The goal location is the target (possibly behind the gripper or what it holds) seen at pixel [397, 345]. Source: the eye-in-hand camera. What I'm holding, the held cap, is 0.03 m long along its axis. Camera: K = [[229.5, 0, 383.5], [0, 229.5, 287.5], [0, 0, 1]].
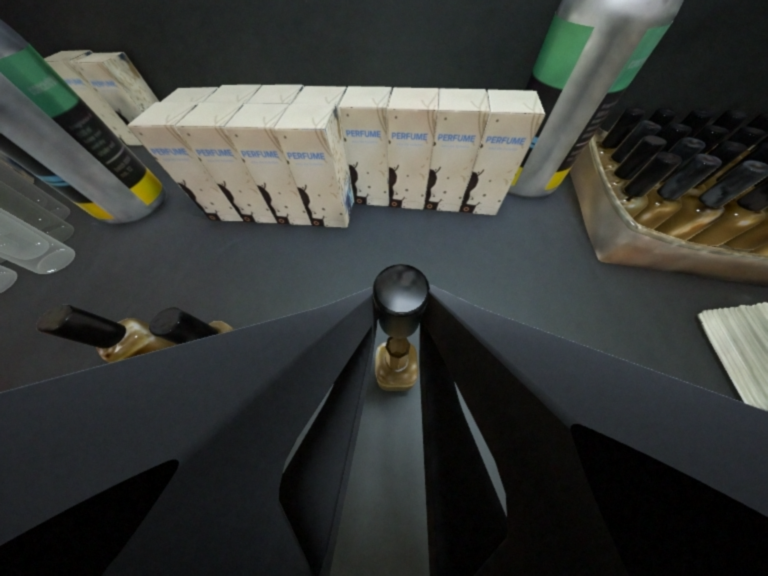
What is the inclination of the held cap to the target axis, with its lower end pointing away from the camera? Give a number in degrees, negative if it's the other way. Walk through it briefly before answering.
If it were straight, the held cap would be seen about 23° from end-on
It's seen about 16° from end-on
Its rear end leans 23 - 16 = 7° towards the camera, so its lower end points away from the camera
So: 7
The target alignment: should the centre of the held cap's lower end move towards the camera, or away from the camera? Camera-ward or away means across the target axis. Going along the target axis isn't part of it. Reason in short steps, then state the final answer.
Lower end at (399, 318), target at (397, 345)
Gap along the axis ≈ 23.9 mm
Pushed straight on, it lands at (397, 339)
Its miss has a component of 6.8 px away from the camera
Scale that way ≈ 2.07 px/mm
Offset = 6.8 / 2.07 = 3.3 mm
So: towards
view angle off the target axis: 17 degrees
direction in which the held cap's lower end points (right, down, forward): [0.04, 0.41, 0.91]
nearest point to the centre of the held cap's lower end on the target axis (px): (399, 327)
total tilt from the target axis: 7 degrees
